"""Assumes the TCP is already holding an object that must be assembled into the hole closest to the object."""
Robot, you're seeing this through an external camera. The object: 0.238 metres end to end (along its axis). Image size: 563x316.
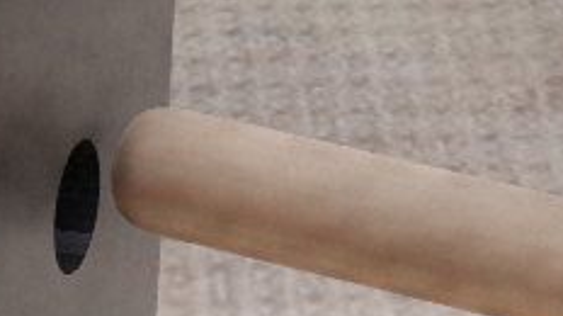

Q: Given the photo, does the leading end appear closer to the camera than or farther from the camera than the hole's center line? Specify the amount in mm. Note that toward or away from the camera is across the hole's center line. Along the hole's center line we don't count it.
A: farther, 6.2 mm
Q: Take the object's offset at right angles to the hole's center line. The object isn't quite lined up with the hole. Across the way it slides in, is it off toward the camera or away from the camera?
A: away
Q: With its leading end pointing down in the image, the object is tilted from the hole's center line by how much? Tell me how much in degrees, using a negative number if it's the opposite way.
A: -5
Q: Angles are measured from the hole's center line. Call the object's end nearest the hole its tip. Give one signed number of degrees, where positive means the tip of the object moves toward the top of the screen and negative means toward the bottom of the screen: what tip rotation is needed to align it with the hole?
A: -5
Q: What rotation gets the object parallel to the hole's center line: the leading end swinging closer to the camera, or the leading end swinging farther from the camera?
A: closer
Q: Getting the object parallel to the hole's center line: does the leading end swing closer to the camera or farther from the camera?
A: closer
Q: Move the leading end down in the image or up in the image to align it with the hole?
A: down
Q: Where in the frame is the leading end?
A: (124, 161)
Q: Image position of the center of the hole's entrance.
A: (77, 206)
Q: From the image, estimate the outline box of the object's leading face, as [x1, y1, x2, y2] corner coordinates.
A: [102, 109, 147, 213]
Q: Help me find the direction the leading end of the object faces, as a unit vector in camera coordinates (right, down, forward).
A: [-0.91, -0.23, 0.35]
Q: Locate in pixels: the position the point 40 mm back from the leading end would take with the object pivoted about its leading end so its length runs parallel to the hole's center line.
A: (457, 207)
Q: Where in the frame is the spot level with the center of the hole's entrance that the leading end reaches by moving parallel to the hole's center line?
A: (100, 157)
